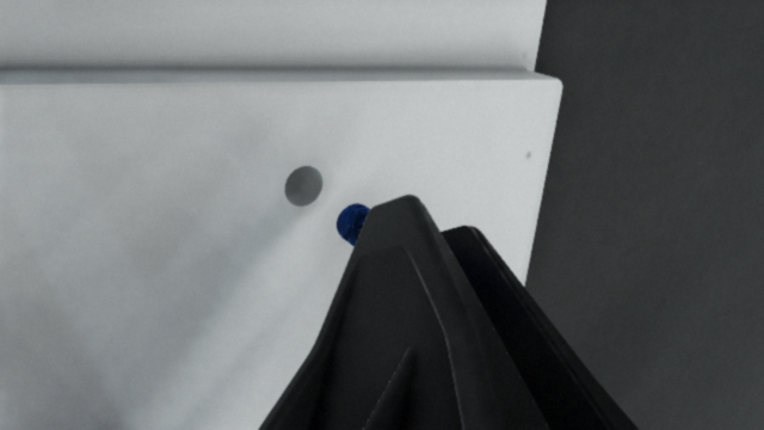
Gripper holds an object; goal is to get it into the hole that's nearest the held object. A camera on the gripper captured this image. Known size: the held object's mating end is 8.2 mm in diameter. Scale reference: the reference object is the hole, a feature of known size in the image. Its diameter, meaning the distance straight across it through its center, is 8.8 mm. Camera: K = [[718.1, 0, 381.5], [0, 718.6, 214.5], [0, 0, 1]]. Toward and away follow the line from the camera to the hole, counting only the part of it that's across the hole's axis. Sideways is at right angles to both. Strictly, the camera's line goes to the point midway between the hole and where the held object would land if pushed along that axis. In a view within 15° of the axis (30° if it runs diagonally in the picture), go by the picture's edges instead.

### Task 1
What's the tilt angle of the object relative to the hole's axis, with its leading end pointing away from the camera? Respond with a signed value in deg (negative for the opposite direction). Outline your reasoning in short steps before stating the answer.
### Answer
Leading end at [353, 221]
10 mm back along its center line: [375, 236]
If it were straight, that would be at [380, 239]
The difference has a component of 5.4 px toward the camera
At about 3.9 px/mm, that's 5.4 / 3.9 = 1.4 mm
Its tail end leans asin(1.4 / 10) = 8° that way, so its leading end points away from the camera
So: +8

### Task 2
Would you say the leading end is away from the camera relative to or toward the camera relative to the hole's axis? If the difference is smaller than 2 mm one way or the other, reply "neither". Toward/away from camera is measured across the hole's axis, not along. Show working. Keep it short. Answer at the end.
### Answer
Leading end at [353, 221], hole at [304, 186]
Gap along the axis ≈ 14.5 mm
Pushed straight in, it lands at [319, 198]
Its miss has a component of 19.3 px away from the camera
Scale that way ≈ 3.79 px/mm
Offset = 19.3 / 3.79 = 5.1 mm
So: Away

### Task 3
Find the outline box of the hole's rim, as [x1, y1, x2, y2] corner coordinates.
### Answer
[285, 166, 322, 205]

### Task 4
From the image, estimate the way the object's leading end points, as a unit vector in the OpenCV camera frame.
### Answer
[-0.46, -0.28, 0.85]

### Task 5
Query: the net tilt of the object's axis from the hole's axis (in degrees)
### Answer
8 degrees
